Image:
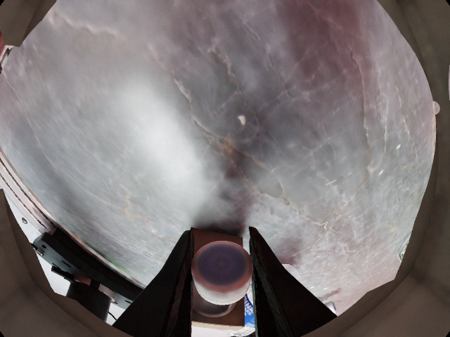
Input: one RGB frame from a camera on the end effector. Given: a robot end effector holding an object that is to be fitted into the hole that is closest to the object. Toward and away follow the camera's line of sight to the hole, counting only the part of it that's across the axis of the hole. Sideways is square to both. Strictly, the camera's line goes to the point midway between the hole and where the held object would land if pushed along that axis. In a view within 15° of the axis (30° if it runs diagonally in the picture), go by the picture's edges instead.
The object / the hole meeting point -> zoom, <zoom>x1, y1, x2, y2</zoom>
<zoom>180, 227, 290, 337</zoom>
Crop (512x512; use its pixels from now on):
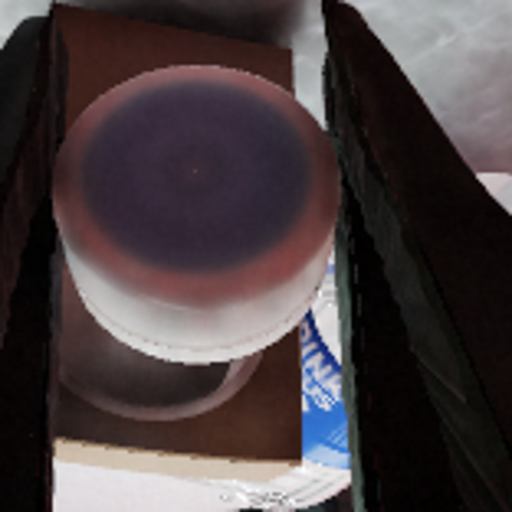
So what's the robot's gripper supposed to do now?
Swing the object's rear end 13° right and 8° farther from the camera, pivoting on its leading end. Shift the object 1.1 mm left and 1.7 mm farther from the camera. Then guide it straight in.
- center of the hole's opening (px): (149, 308)
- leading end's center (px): (199, 246)
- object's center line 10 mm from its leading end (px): (197, 211)
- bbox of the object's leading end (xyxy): [70, 142, 327, 363]
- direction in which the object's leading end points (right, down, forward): [0.01, 0.84, 0.54]
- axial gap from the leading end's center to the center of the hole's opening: 27.4 mm
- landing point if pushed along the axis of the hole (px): (150, 320)
